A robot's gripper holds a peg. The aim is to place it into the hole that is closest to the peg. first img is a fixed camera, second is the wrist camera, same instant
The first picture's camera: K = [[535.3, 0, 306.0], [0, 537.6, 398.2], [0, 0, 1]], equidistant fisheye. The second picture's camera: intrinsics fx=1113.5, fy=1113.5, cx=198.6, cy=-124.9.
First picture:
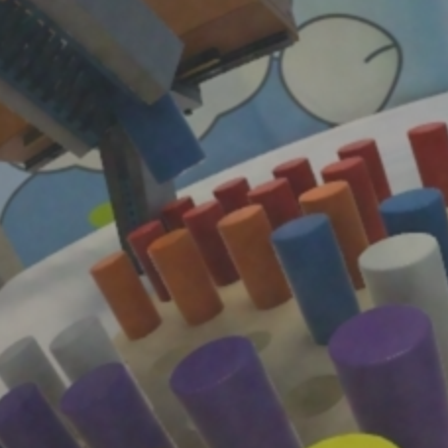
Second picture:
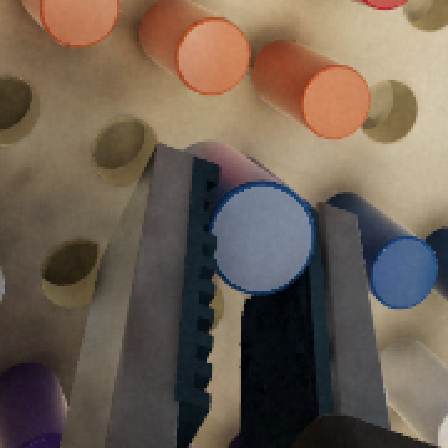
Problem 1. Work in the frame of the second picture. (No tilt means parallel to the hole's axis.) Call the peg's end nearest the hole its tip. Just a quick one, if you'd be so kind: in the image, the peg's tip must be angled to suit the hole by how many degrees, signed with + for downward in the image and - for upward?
-7.4°
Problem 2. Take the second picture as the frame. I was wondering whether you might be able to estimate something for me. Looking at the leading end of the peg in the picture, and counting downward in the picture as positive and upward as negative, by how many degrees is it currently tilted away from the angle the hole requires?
+7.4°
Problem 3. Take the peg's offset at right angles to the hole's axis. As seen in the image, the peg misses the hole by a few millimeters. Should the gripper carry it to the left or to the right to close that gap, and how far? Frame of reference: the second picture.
To the left, 3.2 mm
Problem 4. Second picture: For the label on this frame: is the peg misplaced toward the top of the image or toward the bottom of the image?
Top
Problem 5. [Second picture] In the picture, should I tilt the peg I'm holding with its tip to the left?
Yes
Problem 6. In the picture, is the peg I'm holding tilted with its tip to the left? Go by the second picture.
No
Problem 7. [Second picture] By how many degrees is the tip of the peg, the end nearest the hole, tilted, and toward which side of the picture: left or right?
6.8° to the right
